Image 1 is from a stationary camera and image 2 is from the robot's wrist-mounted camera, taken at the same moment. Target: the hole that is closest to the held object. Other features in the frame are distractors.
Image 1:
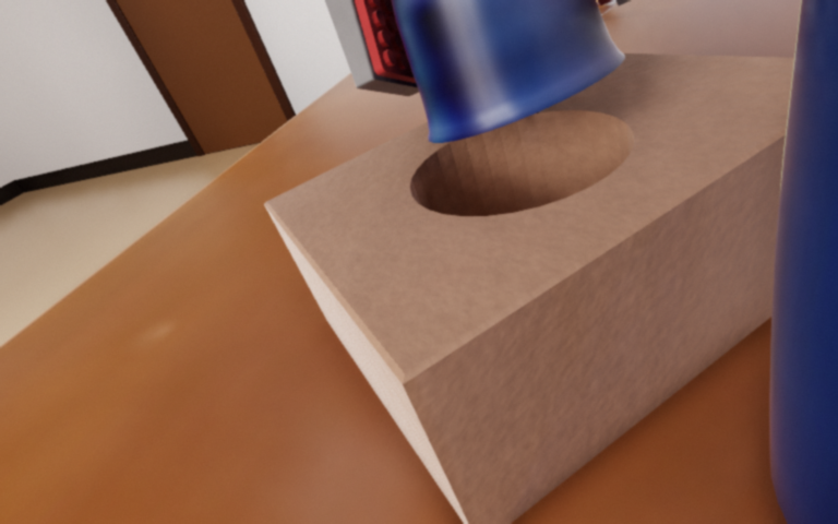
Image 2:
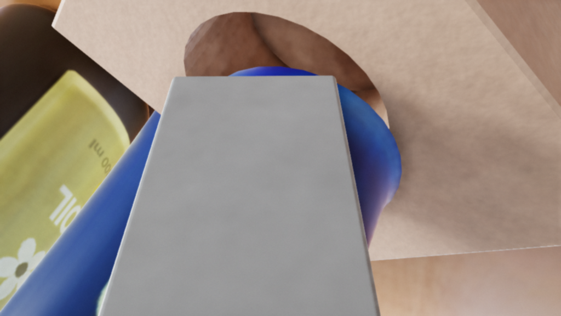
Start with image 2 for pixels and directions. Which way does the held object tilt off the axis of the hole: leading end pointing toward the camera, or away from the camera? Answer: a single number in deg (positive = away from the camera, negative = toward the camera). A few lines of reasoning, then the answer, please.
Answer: Leading end at [293, 157]
10 mm back along its center line: [277, 194]
If it were straight, that would be at [272, 197]
The difference has a component of 4.6 px toward the camera
At about 2.42 px/mm, that's 4.6 / 2.42 = 1.9 mm
Its back end leans asin(1.9 / 10) = 11° that way, so its leading end points away from the camera
Answer: +11
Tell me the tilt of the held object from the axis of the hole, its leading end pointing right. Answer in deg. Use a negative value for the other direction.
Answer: -2
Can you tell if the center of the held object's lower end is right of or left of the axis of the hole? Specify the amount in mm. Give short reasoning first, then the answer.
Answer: Leading end at [293, 157], hole at [280, 106]
Gap along the axis ≈ 9.8 mm
Pushed straight in, it lands at [312, 121]
Its miss has a component of 35.0 px right
Scale that way ≈ 4.79 px/mm
Offset = 35.0 / 4.79 = 7.3 mm
Answer: 7.3 mm right
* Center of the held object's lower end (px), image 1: [519, 97]
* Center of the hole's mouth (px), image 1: [514, 156]
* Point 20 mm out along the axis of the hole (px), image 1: [493, 60]
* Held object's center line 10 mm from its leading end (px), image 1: [502, 49]
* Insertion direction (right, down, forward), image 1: [0.30, 0.79, 0.53]
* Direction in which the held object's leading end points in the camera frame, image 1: [0.41, 0.83, 0.38]
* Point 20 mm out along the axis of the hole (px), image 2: [237, 181]
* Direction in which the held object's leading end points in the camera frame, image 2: [0.32, -0.67, 0.67]
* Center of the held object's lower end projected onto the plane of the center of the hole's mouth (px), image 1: [527, 140]
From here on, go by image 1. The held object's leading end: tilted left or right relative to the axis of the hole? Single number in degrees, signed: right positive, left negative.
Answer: +8
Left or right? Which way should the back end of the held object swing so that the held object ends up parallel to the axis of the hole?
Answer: Right
